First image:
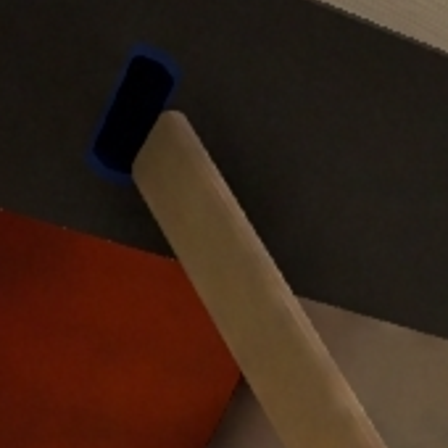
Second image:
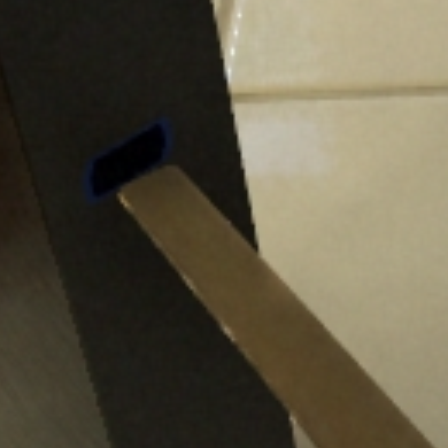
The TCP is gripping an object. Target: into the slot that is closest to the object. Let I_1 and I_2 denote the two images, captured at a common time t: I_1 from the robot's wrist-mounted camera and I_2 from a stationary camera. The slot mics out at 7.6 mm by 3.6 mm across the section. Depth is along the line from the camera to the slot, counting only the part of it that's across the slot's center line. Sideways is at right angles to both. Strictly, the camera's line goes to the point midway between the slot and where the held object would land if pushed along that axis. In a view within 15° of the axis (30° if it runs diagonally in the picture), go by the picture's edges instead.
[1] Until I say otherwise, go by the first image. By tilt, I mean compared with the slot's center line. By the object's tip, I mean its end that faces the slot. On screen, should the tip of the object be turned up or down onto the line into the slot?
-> down
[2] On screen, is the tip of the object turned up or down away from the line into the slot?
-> up
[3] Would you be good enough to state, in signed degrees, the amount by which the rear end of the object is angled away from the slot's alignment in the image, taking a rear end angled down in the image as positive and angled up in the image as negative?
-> +13°
